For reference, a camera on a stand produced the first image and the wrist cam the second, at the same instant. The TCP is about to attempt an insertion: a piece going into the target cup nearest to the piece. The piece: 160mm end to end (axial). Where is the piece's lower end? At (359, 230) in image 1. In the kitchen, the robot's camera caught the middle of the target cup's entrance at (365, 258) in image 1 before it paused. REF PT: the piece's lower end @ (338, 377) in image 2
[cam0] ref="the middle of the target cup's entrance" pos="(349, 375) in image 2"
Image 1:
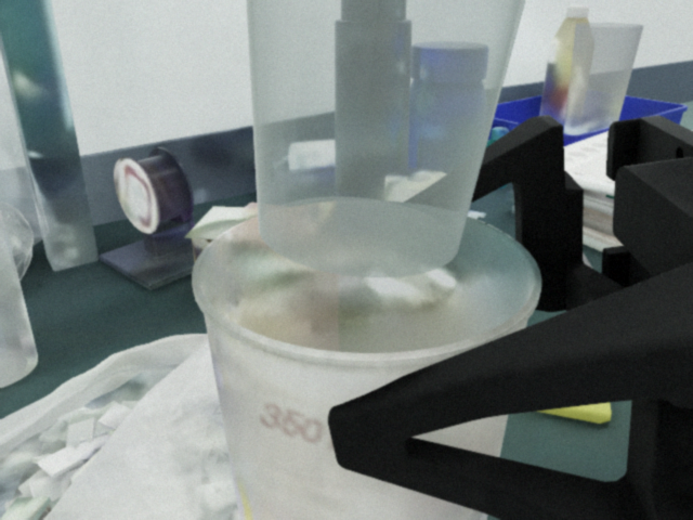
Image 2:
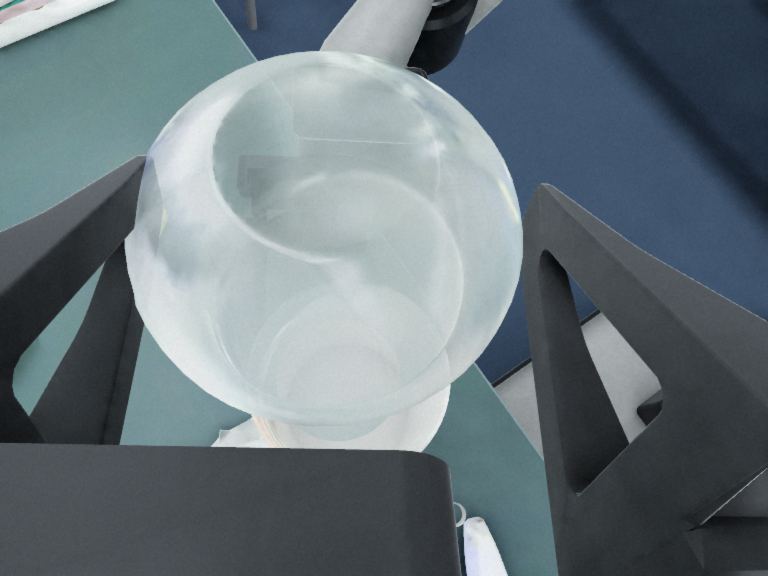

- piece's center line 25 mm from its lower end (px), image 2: (337, 361)
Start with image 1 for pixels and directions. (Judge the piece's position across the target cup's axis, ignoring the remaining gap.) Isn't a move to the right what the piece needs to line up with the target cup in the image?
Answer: Yes
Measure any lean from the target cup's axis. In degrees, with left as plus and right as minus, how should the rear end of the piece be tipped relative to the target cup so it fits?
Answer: +5°
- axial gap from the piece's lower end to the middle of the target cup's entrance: 6 mm
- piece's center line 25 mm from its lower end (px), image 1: (369, 136)
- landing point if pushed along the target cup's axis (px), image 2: (338, 379)
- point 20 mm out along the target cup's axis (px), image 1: (366, 184)
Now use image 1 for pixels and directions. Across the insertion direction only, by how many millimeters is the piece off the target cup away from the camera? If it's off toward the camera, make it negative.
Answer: +4 mm
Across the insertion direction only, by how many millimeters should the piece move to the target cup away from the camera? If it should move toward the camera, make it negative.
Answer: -4 mm
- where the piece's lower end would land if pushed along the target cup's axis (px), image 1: (359, 251)
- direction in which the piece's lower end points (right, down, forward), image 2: [-0.05, 0.38, 0.92]
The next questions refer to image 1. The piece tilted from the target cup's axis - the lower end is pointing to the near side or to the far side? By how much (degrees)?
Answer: 1° to the near side
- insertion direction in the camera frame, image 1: [0.01, 0.89, 0.45]
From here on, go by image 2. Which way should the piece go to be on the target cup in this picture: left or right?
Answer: right
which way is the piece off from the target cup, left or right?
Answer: left
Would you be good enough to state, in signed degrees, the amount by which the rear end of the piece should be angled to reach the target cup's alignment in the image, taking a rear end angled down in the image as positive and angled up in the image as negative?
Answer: +5°
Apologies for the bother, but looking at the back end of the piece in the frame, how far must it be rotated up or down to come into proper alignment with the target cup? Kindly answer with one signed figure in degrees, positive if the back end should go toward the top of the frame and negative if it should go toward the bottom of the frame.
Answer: -5°
